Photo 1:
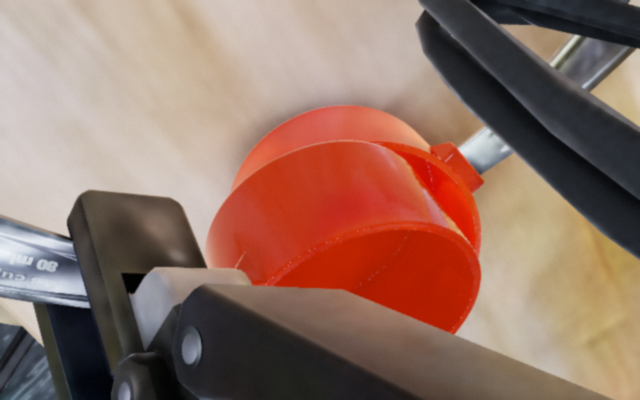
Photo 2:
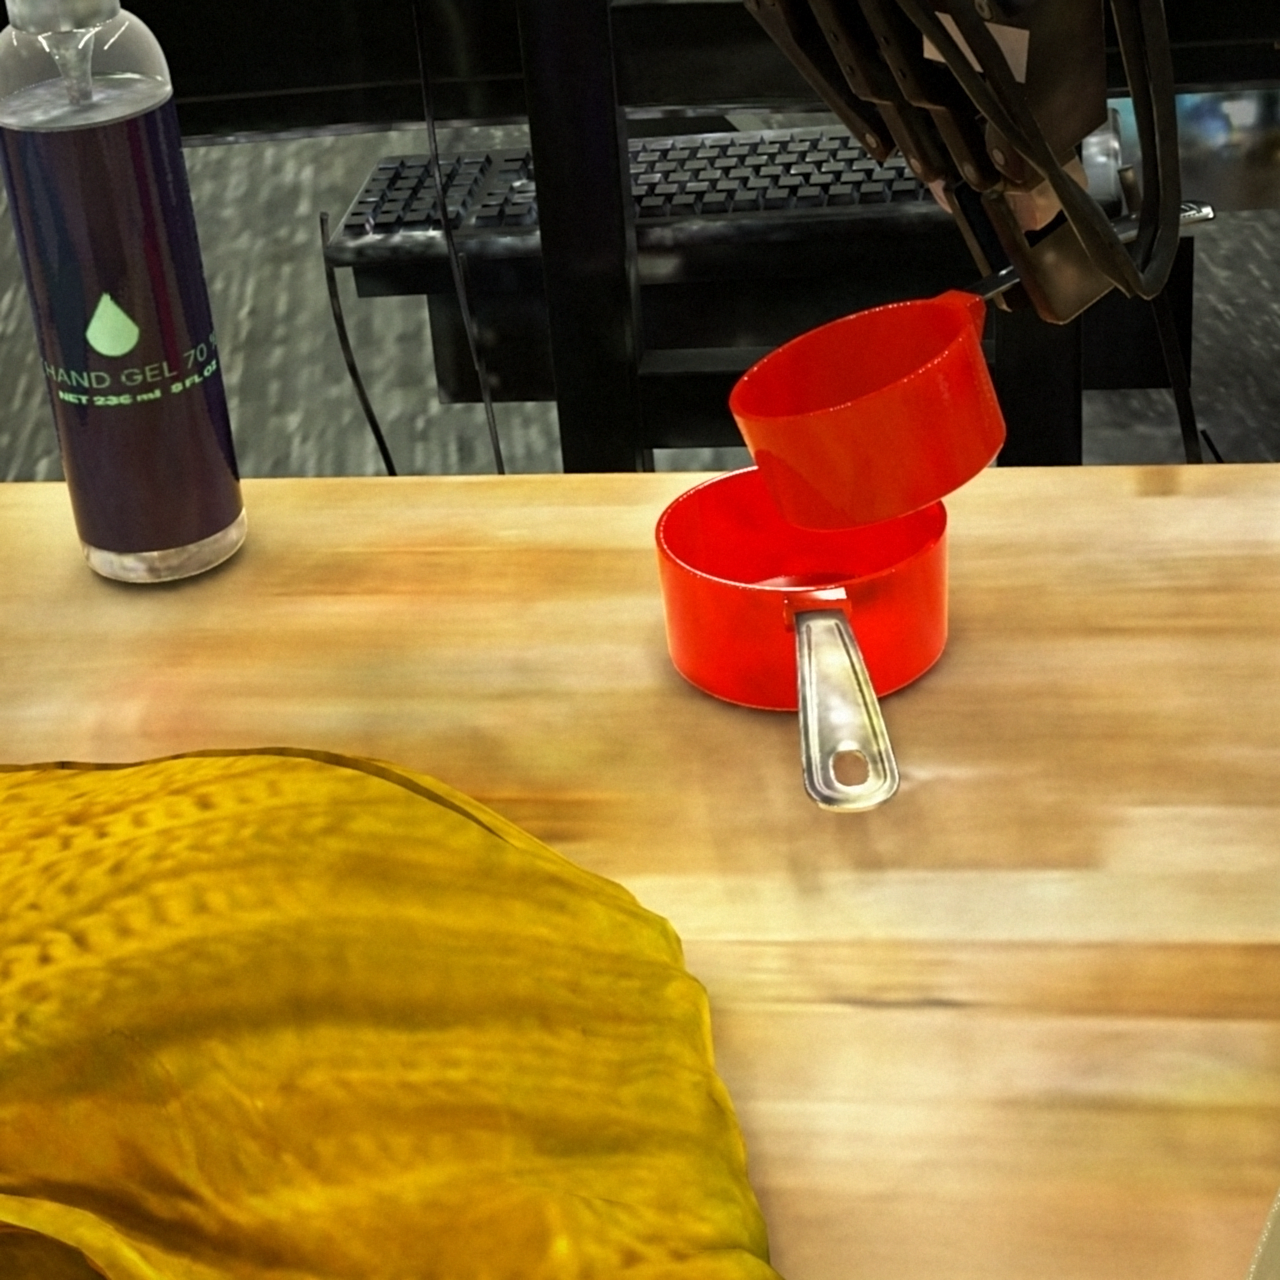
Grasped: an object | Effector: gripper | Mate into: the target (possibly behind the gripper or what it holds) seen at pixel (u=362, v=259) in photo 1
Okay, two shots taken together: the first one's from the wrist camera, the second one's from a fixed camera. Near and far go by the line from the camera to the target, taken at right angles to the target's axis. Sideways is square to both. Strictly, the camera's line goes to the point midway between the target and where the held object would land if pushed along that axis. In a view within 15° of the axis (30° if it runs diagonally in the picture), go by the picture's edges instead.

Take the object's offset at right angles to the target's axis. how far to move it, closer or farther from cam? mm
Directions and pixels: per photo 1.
farther, 22.3 mm
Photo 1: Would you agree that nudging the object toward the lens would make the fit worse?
Yes
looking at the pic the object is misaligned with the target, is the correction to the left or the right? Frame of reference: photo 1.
to the right
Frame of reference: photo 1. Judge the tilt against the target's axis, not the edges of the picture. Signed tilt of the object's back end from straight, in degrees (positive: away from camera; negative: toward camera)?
+17.4°
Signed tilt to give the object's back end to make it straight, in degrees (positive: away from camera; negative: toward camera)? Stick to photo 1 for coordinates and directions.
-17.4°
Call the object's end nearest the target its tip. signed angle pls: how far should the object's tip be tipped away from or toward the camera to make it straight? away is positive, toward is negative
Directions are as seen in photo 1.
+17.4°
